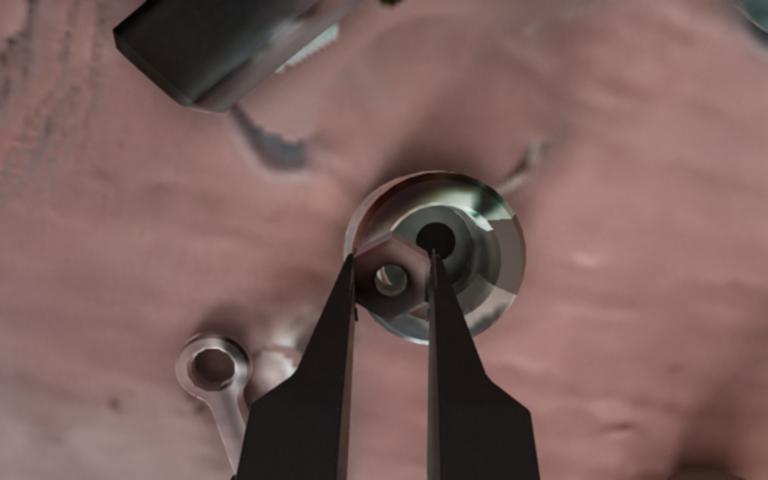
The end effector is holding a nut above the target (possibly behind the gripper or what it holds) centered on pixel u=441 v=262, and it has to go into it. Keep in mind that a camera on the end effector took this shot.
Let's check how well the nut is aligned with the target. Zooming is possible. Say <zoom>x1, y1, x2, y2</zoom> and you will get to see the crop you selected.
<zoom>250, 80, 590, 420</zoom>
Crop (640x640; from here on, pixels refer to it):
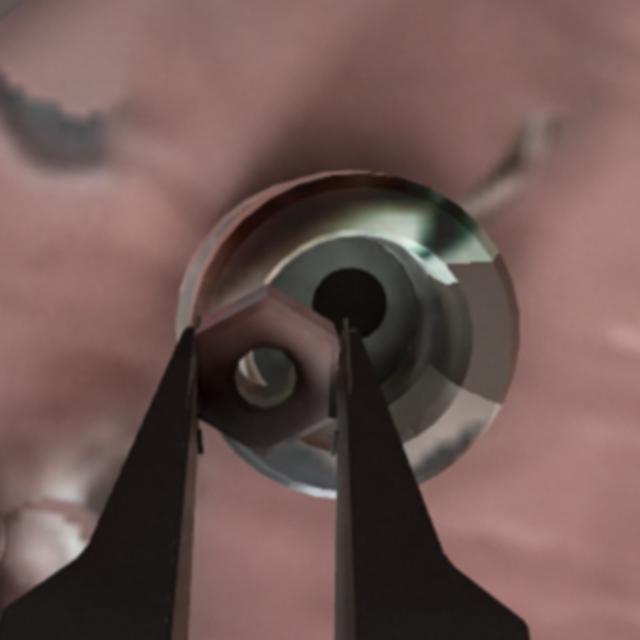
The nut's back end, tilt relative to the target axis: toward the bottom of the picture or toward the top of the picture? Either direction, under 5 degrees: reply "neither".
neither
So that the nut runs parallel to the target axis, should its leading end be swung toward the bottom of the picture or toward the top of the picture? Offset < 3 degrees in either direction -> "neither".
neither
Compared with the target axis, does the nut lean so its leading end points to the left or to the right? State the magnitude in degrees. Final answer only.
right, 5 degrees
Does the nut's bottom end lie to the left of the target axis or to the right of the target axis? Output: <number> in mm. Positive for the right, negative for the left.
-11.0
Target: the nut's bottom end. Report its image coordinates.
[265, 356]
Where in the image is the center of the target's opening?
[359, 343]
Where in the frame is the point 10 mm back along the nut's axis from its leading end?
[265, 379]
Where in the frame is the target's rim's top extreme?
[362, 230]
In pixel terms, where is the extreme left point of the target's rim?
[246, 345]
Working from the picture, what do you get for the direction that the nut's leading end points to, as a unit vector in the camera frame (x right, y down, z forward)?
[0.02, -0.16, 0.99]
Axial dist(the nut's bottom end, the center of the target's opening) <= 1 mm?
no
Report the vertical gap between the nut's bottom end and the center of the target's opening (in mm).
5.4 mm
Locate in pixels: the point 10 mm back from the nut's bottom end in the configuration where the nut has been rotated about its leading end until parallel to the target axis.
[274, 380]
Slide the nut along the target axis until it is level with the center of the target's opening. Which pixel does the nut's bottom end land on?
[262, 345]
